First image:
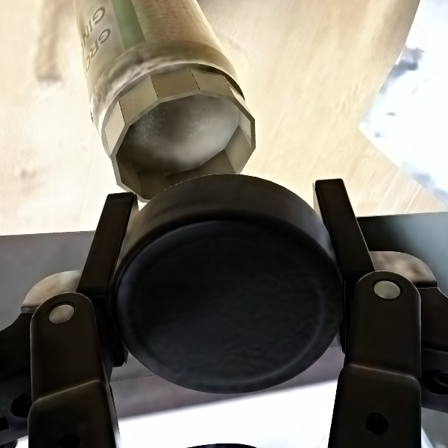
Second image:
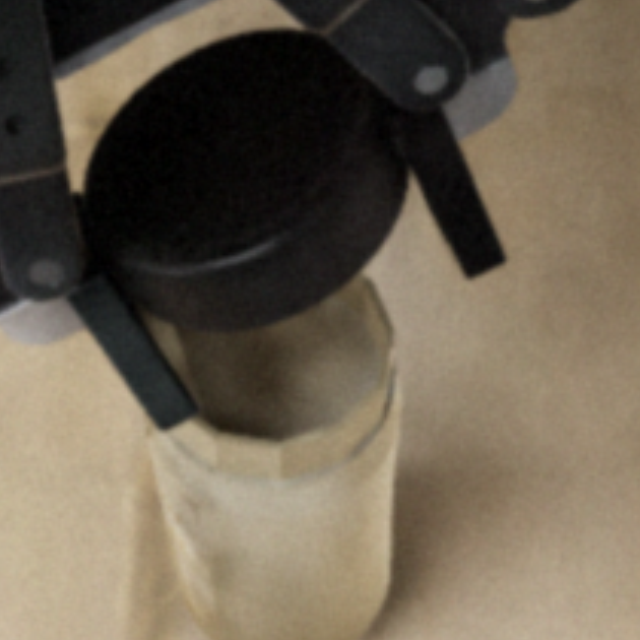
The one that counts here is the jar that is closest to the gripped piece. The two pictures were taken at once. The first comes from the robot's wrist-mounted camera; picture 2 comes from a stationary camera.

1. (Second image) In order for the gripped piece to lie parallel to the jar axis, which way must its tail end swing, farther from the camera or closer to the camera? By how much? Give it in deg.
10° closer
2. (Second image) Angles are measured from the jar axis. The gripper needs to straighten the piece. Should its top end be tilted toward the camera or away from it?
toward
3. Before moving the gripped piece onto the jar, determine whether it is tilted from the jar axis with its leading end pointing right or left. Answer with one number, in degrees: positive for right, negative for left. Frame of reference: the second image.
+20
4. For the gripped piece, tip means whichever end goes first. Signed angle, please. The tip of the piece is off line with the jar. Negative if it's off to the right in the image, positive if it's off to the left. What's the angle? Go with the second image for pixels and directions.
-20°
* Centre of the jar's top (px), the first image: [186, 152]
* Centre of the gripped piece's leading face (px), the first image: [226, 262]
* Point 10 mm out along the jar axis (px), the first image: [195, 176]
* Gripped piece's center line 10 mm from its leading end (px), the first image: [227, 294]
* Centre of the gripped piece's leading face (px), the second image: [262, 209]
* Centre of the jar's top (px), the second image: [270, 340]
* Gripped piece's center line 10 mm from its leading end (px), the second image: [238, 166]
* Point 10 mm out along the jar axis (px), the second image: [269, 310]
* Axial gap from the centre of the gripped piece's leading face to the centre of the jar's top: 39.1 mm
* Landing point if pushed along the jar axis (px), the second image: [267, 339]
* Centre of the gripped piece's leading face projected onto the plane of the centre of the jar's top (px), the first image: [184, 151]
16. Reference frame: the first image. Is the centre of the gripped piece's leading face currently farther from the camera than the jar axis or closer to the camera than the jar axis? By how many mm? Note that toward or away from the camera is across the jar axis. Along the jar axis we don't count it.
0.6 mm closer
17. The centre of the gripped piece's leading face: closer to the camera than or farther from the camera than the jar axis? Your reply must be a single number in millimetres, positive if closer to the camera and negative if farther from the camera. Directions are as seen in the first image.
+0.6
